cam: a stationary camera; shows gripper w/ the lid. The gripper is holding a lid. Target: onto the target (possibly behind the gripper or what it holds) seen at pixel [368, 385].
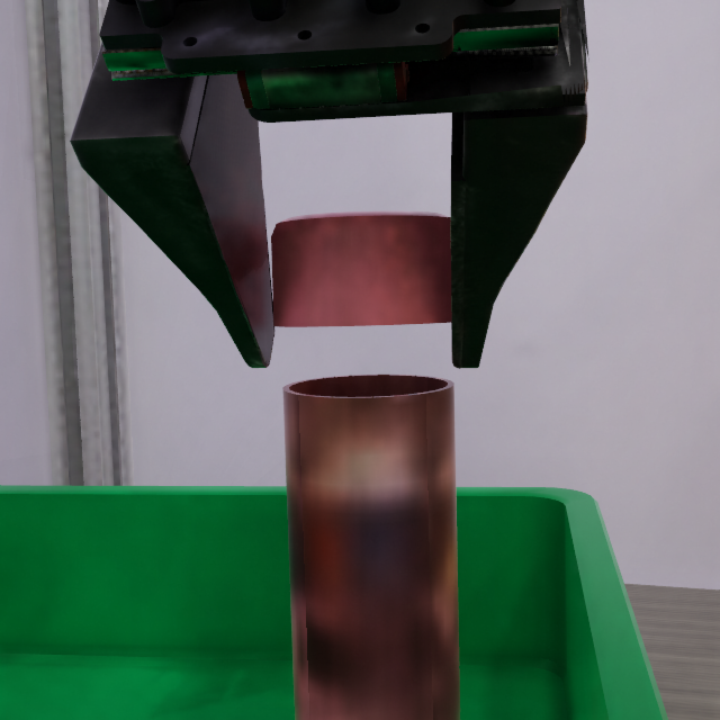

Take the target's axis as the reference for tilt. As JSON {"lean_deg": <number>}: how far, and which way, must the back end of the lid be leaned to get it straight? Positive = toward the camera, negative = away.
{"lean_deg": 3}

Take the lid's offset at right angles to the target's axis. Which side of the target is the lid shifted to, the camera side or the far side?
The camera side, 3 mm.

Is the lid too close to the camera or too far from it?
Too close

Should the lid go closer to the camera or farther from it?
Farther
